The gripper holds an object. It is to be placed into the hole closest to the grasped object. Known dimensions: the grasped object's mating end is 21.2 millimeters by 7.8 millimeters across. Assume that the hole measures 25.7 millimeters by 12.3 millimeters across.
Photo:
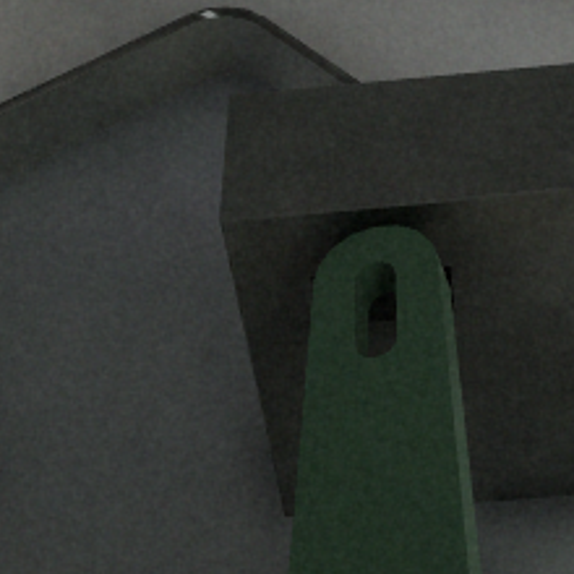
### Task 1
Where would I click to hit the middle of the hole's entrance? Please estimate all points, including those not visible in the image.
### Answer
(380, 296)
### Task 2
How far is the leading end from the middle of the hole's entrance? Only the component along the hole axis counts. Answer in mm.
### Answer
2.3 mm
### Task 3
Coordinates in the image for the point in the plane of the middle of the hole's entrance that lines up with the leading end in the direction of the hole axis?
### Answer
(381, 233)
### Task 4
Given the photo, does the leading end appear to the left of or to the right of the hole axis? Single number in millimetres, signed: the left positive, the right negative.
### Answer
-0.7
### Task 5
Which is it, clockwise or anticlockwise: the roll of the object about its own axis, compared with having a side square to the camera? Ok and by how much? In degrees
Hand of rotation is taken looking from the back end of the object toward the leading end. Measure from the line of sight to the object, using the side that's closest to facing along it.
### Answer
Anticlockwise, 16 degrees
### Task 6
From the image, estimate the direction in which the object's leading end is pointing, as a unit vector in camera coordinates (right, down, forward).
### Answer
[0.00, -0.76, 0.65]
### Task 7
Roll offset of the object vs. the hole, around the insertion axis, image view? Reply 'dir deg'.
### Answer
ccw 11
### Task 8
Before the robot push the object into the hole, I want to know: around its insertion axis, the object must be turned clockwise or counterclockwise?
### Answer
Clockwise
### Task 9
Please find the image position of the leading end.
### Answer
(381, 242)
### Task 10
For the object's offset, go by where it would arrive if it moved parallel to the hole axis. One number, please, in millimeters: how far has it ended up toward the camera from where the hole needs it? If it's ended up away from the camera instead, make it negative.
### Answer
+14.7 mm
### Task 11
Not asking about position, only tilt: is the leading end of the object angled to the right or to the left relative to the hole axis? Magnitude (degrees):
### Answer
Right, 2 degrees
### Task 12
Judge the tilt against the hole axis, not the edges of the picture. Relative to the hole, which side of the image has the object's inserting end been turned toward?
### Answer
Right
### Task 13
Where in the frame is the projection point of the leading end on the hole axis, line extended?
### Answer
(380, 305)
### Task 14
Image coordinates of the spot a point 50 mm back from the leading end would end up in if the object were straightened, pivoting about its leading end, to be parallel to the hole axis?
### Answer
(392, 471)
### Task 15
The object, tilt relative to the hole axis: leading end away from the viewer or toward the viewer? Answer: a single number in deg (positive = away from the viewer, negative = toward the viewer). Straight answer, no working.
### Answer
-5
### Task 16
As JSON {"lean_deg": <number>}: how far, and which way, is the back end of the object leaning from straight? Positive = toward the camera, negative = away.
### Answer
{"lean_deg": -5}
